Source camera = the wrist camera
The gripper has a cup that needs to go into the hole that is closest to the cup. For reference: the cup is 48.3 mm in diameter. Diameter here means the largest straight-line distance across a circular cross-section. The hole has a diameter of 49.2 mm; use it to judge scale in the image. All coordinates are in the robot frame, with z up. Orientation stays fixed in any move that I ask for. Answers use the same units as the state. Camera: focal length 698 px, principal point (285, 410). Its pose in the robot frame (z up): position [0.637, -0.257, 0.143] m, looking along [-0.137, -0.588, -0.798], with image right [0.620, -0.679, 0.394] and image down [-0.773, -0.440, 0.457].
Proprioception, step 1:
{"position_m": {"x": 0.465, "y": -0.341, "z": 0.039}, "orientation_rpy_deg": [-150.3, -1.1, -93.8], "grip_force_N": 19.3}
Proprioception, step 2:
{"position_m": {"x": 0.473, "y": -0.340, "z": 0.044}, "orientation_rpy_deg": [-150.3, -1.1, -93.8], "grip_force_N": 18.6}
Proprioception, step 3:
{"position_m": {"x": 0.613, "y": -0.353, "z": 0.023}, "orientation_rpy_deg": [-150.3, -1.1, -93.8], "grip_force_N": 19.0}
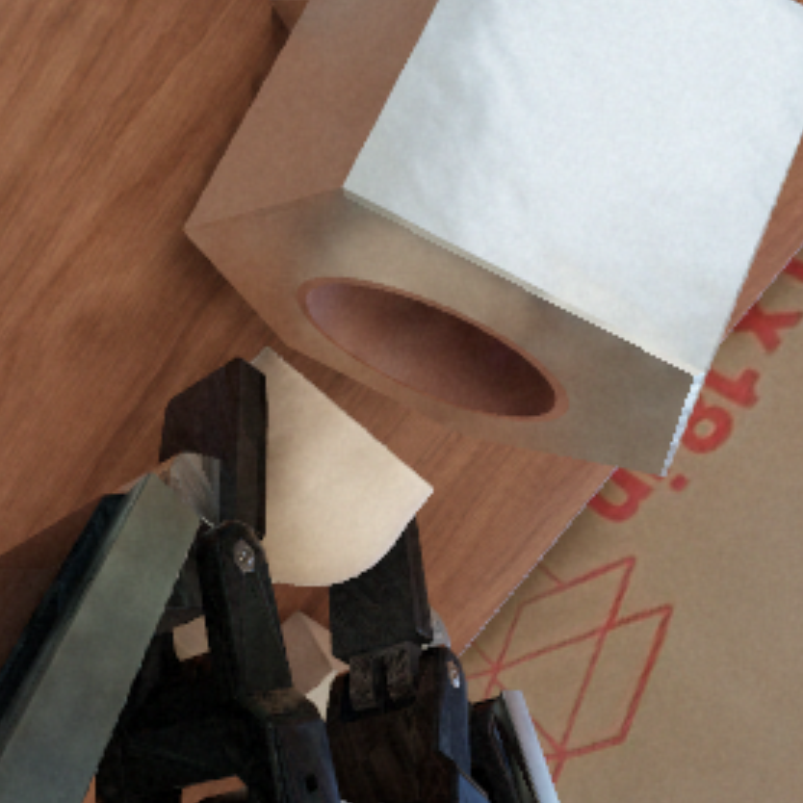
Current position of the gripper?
{"x": 0.613, "y": -0.353, "z": 0.023}
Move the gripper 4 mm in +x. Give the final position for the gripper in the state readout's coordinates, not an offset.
{"x": 0.617, "y": -0.353, "z": 0.023}
